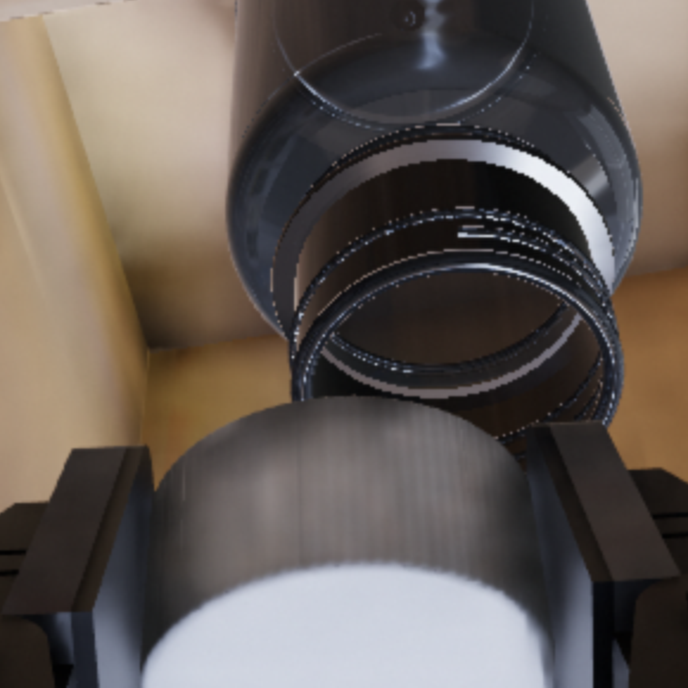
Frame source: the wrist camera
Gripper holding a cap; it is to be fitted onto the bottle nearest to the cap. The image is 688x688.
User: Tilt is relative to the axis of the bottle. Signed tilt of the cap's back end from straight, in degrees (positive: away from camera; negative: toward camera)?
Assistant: +6°
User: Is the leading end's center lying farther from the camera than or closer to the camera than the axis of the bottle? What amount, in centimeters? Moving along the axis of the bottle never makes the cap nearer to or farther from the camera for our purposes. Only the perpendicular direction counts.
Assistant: farther, 0.8 cm
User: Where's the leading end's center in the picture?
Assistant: (342, 526)
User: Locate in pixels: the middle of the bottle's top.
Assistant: (459, 393)
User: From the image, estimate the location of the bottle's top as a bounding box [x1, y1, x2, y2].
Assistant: [288, 257, 625, 515]
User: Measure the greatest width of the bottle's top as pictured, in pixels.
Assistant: 339 px
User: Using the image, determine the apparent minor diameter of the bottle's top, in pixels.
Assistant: 255 px
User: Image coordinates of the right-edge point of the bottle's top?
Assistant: (627, 378)
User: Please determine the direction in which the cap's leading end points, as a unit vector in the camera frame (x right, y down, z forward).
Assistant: [-0.07, -0.66, 0.75]
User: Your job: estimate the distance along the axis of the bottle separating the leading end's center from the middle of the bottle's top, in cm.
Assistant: 0.9 cm
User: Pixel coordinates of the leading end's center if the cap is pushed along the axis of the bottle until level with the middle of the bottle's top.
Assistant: (339, 462)
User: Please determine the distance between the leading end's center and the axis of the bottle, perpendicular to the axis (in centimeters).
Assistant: 1.4 cm
